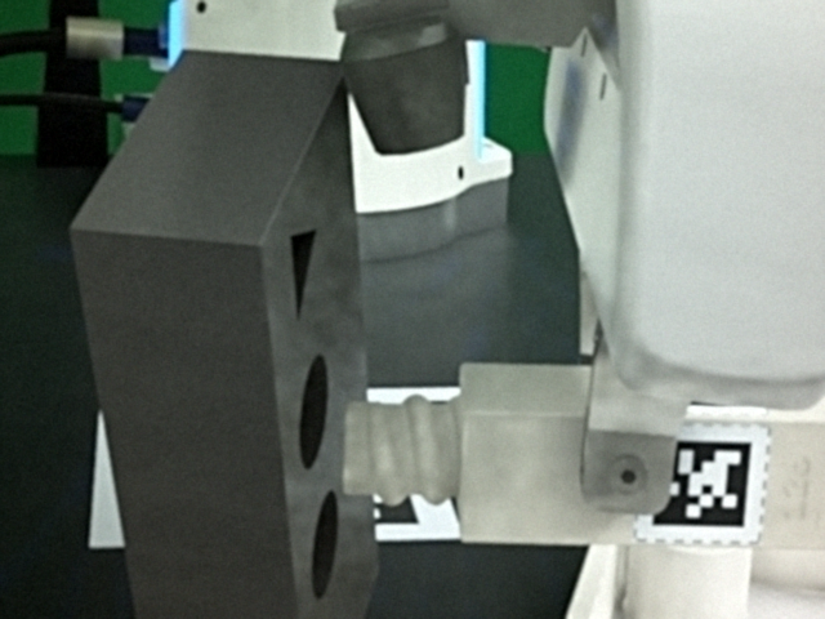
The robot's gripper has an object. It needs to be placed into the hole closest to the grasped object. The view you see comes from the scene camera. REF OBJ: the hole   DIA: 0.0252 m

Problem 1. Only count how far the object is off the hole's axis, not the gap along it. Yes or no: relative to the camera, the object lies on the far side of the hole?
Yes
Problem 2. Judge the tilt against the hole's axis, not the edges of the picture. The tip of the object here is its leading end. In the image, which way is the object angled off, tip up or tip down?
Tip down
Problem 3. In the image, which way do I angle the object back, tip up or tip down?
Tip up
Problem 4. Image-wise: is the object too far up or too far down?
Too far down
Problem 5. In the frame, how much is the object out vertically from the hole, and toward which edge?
7.0 mm, toward the bottom edge
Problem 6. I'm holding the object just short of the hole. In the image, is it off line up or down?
down
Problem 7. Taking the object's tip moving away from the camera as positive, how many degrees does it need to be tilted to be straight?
11°
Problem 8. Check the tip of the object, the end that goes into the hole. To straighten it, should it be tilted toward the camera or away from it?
Away from it
